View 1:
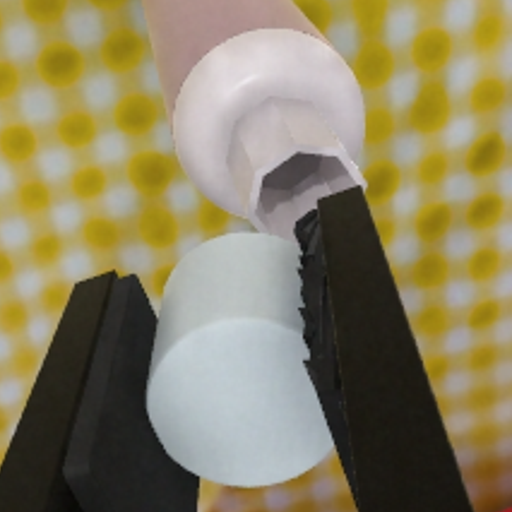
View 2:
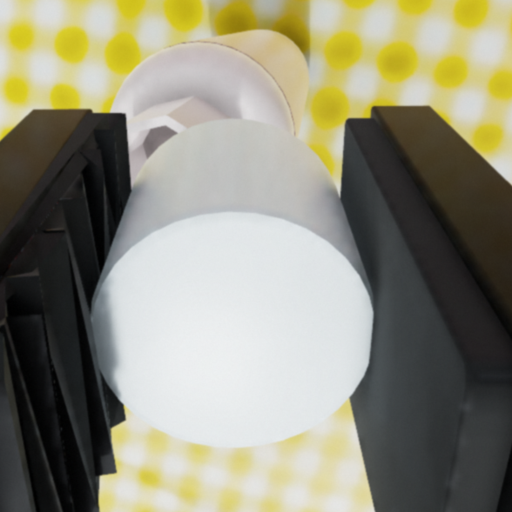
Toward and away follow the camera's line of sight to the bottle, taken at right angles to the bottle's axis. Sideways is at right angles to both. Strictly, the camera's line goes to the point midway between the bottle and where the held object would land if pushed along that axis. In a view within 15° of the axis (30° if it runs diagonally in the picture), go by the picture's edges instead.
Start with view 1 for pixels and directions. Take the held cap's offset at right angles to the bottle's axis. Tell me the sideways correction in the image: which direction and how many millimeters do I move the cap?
Right, 14.9 mm

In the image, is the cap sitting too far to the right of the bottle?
No

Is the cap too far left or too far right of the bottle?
left

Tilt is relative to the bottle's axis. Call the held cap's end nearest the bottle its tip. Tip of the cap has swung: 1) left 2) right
2

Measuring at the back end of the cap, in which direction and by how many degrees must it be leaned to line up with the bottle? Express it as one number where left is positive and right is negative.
-7.8°

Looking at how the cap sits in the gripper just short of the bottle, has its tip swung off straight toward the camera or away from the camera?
Its tip has swung 6.8° away from the camera.

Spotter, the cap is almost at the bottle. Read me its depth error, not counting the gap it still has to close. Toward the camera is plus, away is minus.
-1.5 mm

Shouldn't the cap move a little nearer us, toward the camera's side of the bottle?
Yes
